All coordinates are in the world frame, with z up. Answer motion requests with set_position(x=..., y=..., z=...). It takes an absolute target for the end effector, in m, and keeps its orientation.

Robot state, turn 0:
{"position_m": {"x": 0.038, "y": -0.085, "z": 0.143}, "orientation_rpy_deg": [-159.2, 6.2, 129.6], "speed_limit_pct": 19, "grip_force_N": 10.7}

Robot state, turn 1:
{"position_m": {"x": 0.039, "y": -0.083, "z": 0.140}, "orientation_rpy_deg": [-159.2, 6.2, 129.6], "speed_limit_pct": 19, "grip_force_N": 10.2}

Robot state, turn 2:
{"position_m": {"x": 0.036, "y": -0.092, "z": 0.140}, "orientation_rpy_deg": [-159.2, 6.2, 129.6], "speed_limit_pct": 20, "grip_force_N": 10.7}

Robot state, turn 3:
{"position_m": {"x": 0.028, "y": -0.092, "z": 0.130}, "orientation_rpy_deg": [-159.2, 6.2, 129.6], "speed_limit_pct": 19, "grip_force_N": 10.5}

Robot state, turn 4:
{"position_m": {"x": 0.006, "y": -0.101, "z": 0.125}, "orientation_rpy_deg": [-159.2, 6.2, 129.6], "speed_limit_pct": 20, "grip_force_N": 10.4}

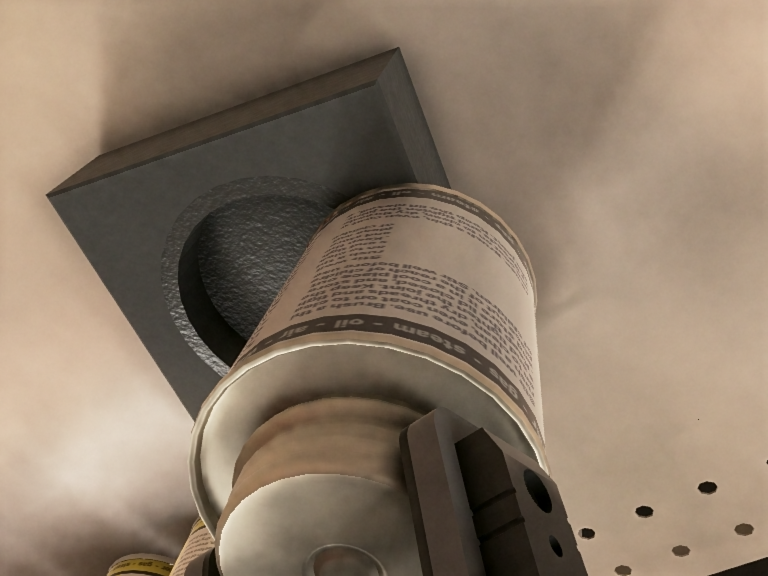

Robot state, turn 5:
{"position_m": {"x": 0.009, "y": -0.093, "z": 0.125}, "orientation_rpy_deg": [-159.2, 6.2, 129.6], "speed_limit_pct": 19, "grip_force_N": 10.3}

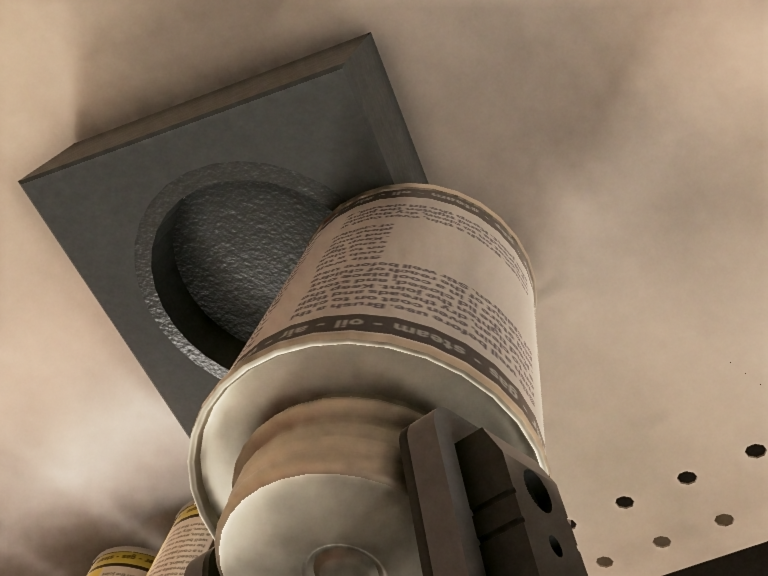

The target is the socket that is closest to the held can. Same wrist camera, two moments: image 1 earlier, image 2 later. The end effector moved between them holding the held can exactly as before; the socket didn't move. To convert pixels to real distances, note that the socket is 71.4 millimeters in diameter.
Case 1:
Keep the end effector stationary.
set_position(x=0.009, y=-0.093, z=0.125)
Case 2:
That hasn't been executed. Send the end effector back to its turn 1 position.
set_position(x=0.039, y=-0.083, z=0.140)
